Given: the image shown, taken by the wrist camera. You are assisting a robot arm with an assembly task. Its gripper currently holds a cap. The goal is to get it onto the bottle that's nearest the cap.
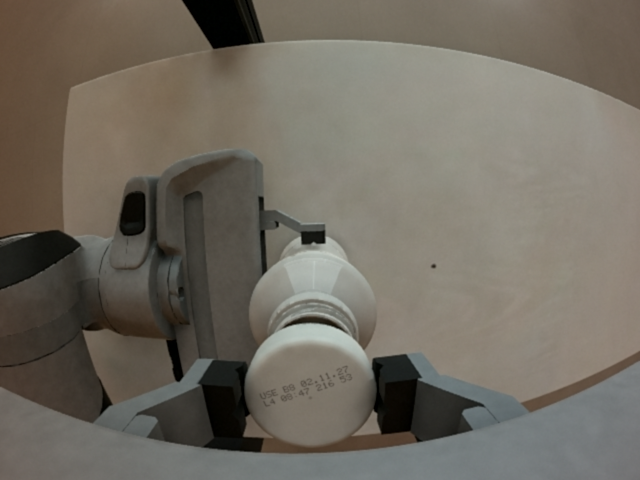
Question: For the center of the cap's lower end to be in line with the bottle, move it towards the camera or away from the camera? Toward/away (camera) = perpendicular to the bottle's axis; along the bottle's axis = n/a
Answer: Away
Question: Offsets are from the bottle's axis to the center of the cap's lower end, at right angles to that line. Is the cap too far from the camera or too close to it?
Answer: Too close to the camera, by 1.8 mm.
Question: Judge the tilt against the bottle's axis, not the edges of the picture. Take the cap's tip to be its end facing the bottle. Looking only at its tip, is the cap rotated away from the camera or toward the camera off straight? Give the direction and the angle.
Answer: Away from the camera, 6°
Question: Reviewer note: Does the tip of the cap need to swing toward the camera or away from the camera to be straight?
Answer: The tip needs to swing 6° toward the camera.
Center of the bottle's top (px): (312, 352)
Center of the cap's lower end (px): (310, 379)
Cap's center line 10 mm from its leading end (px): (310, 394)
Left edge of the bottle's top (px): (270, 351)
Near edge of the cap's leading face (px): (311, 322)
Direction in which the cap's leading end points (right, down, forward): [-0.02, 0.00, 1.00]
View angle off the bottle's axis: 27°
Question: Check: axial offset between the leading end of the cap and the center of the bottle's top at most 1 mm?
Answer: No
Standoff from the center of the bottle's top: 23.3 mm
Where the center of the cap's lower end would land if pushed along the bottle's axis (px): (311, 348)
